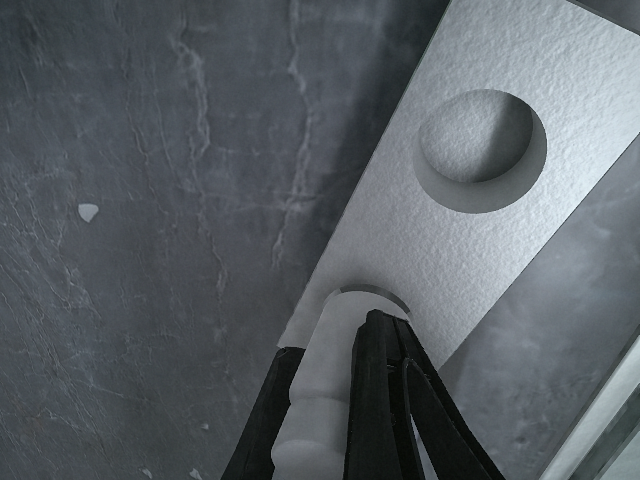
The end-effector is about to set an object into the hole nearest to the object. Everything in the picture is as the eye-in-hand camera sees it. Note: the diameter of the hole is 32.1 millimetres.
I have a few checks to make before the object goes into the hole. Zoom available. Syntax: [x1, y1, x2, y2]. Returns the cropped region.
[180, 100, 560, 480]
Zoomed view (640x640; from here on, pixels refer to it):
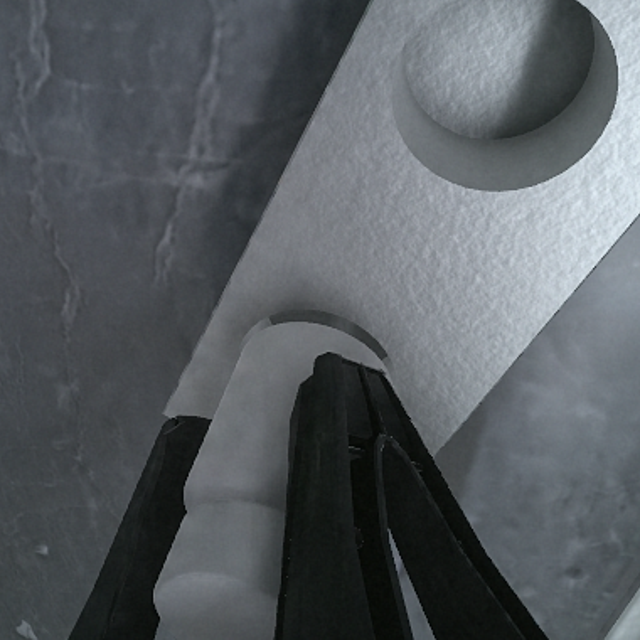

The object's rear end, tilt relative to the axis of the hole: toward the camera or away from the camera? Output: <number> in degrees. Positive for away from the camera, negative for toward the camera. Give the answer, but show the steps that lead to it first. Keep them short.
Leading end at [316, 374]
50 mm back along its center line: [239, 626]
If it were straight, that would be at [247, 598]
The difference has a component of 32.7 px away from the camera
At about 4.51 px/mm, that's 32.7 / 4.51 = 7.3 mm
Its rear end leans asin(7.3 / 50) = 8° that way, so its leading end points toward the camera
Answer: 8

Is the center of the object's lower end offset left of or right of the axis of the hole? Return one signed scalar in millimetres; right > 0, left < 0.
0.2

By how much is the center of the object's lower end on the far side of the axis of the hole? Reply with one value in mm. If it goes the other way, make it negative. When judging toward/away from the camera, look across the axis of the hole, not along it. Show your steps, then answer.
Leading end at [316, 374], hole at [314, 379]
Gap along the axis ≈ 2.0 mm
Pushed straight in, it lands at [318, 368]
Its miss has a component of 11.8 px toward the camera
Scale that way ≈ 4.03 px/mm
Offset = 11.8 / 4.03 = 2.9 mm
Answer: -2.9

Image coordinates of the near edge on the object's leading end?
[332, 321]

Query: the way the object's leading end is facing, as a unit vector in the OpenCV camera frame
[0.30, -0.56, 0.77]

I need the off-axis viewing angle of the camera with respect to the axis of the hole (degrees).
39 degrees
